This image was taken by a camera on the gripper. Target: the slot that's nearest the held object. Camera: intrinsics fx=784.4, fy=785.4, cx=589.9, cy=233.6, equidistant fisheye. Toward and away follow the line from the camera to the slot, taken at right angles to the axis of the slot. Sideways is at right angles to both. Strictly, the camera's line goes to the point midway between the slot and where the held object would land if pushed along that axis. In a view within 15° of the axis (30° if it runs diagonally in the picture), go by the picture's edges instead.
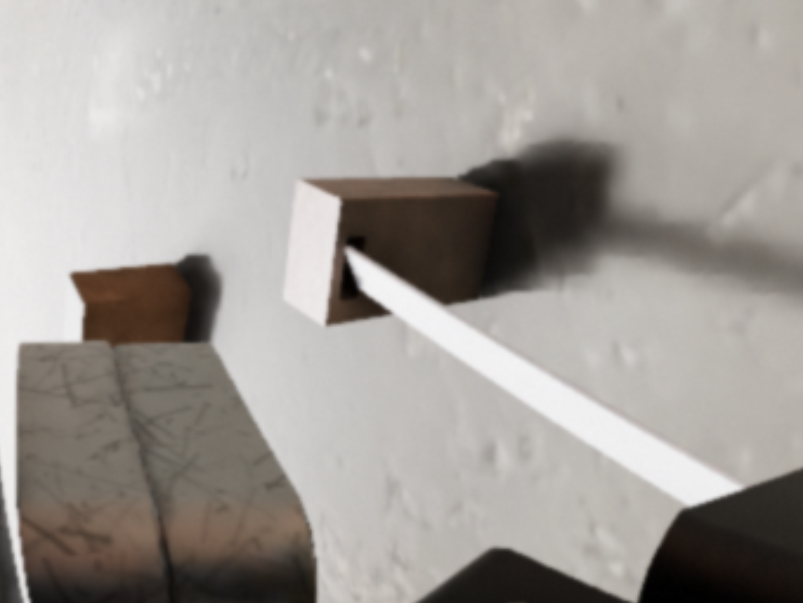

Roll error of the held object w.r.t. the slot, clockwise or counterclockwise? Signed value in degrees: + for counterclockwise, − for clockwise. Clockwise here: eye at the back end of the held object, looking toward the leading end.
28
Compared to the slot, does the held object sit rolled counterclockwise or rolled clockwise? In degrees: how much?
Counterclockwise, 28 degrees
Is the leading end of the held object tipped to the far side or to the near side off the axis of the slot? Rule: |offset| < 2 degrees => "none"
Far side
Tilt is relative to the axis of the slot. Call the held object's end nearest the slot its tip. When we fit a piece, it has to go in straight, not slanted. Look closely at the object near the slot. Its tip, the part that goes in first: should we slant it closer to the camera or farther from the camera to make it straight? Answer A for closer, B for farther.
A
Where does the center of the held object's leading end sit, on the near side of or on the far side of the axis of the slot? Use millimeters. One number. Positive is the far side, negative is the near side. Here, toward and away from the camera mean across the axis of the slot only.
-0.4
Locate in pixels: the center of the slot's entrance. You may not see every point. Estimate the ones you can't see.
(352, 268)
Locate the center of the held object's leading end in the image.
(354, 267)
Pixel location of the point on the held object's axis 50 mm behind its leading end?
(449, 330)
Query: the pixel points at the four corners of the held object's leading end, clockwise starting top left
(343, 248), (349, 244), (364, 286), (359, 289)
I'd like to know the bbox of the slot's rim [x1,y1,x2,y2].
[338, 236, 365, 301]
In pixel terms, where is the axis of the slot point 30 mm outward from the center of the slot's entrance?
(419, 305)
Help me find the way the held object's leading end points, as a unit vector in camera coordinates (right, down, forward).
[-0.68, -0.27, 0.68]
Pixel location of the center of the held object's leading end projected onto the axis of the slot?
(354, 269)
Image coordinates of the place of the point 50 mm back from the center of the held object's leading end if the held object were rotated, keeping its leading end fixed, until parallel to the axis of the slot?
(475, 332)
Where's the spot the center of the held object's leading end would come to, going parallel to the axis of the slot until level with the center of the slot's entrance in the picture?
(352, 266)
